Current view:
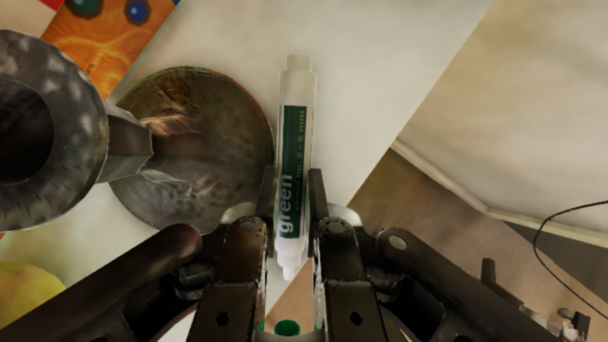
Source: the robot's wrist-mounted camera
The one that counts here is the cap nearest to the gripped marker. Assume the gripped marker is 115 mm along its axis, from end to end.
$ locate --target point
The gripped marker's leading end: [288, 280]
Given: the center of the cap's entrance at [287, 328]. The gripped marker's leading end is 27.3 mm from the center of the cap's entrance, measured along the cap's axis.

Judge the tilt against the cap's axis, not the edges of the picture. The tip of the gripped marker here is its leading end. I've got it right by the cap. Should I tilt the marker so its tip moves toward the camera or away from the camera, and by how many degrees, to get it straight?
Tip toward the camera, 12°

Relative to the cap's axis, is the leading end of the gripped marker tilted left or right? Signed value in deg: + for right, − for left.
-1

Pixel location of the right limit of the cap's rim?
[298, 328]

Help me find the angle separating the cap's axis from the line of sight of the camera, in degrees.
54

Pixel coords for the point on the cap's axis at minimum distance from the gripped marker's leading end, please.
[288, 280]

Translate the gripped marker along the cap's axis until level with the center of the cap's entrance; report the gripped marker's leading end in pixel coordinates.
[286, 328]

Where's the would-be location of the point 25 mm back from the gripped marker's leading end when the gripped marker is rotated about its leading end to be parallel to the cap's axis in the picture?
[289, 236]

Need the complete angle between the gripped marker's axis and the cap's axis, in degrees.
12
